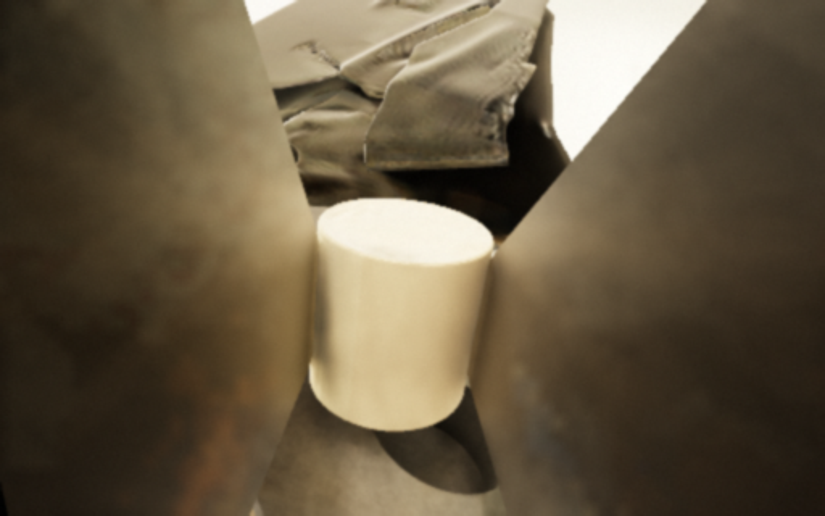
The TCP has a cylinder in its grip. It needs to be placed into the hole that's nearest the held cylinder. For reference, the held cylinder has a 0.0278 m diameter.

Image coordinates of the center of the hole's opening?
(443, 425)

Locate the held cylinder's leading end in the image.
(387, 377)

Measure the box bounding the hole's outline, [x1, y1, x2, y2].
[369, 371, 515, 494]

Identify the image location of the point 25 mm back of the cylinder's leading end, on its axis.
(403, 251)

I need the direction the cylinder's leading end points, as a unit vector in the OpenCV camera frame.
[-0.12, 0.91, 0.40]

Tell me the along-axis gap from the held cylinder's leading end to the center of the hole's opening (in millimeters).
5.1 mm

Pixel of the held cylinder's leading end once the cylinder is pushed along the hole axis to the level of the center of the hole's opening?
(378, 398)

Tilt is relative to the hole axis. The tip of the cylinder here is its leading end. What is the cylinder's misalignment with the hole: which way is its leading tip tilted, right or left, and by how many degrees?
Right, 12.8 degrees

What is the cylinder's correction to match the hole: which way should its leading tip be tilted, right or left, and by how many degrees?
Left, 12.8 degrees

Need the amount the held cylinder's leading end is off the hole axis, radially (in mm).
12.9 mm
